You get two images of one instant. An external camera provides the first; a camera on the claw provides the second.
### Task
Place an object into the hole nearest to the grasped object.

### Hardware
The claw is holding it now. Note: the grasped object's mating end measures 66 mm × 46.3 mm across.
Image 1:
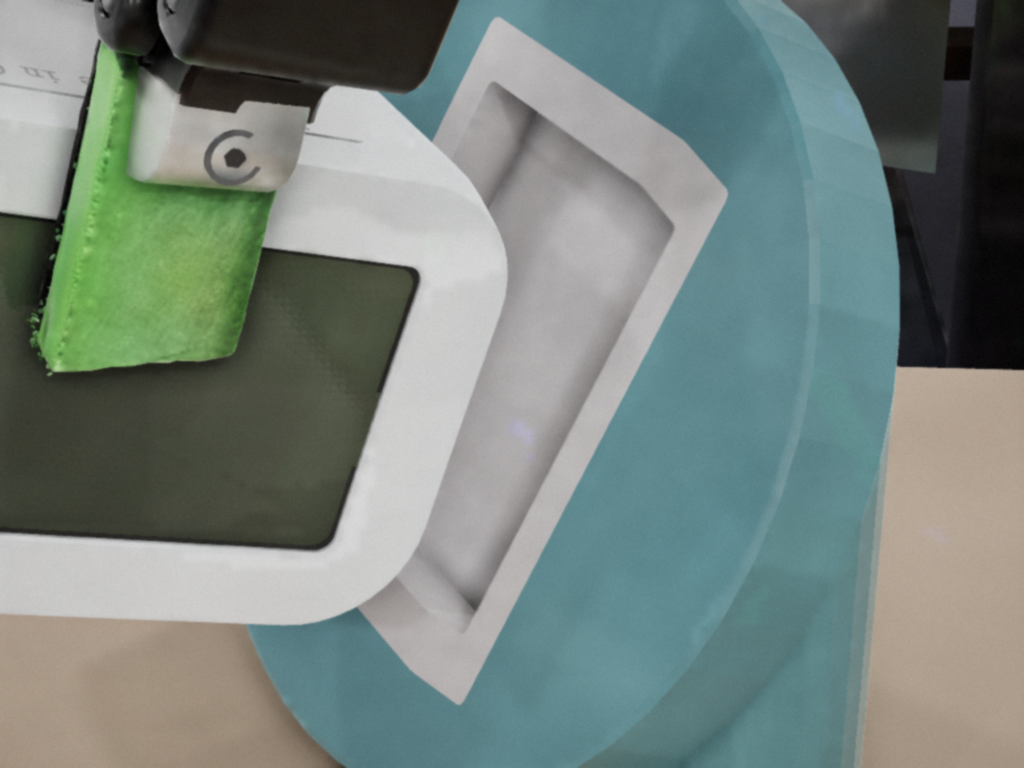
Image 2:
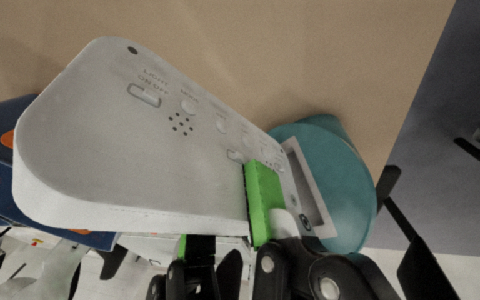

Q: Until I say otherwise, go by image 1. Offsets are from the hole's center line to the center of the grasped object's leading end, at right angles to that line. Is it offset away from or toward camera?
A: Toward
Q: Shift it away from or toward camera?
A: Away
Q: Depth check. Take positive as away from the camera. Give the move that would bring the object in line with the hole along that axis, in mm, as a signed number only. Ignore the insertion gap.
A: +1.5
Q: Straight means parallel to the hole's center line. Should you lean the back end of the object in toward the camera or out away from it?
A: toward
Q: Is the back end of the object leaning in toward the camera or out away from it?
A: away
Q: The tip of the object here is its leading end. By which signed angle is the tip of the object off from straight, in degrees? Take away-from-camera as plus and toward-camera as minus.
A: -10°
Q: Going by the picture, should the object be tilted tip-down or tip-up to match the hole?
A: tip-down
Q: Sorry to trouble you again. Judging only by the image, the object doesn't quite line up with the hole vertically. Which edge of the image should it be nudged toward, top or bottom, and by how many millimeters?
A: Top, 1.5 mm
